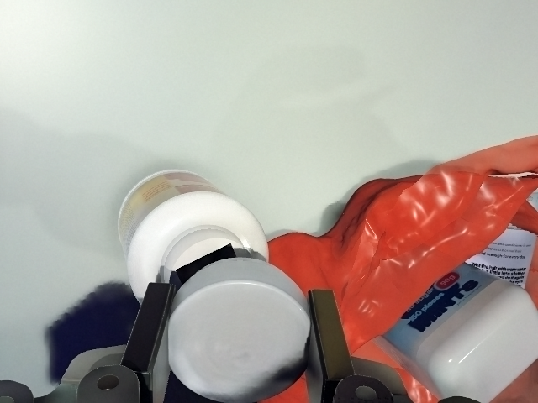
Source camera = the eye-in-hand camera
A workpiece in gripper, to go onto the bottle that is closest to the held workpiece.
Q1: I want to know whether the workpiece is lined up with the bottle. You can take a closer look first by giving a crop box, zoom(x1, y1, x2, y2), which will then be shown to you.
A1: zoom(130, 143, 390, 403)
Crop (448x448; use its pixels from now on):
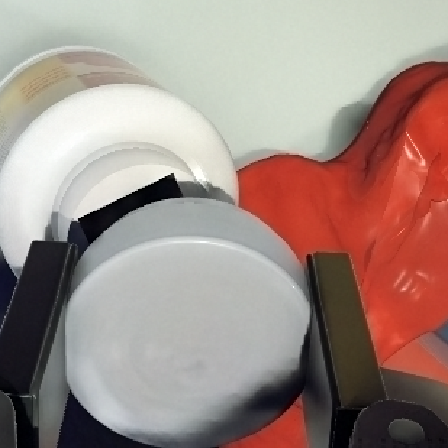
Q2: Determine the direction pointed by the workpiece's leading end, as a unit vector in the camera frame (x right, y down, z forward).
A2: [-0.04, -0.38, 0.92]
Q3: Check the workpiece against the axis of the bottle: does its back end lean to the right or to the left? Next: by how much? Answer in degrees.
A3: Left, 16°
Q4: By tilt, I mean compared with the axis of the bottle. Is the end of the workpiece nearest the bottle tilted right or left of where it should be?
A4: right
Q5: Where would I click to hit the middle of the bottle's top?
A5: [145, 239]
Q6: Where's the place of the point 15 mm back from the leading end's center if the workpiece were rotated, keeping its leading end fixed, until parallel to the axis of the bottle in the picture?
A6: [216, 330]
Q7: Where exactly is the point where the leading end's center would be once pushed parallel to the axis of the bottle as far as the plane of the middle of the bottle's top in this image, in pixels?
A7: [144, 228]
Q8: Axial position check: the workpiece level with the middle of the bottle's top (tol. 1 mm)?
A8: No
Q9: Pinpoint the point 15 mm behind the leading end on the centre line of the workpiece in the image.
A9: [188, 348]
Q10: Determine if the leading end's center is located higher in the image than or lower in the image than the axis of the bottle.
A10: Higher
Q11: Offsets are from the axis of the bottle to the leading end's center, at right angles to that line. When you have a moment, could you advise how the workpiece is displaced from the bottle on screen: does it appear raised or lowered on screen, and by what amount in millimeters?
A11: Raised, 2 mm
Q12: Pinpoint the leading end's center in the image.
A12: [189, 291]
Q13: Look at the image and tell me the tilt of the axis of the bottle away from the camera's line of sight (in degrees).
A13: 24°
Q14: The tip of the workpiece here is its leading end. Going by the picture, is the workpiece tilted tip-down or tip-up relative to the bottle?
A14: tip-up
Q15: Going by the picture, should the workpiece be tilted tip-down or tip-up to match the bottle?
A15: tip-down
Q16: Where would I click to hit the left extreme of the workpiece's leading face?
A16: [81, 288]
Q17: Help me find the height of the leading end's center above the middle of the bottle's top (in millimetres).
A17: 33 mm
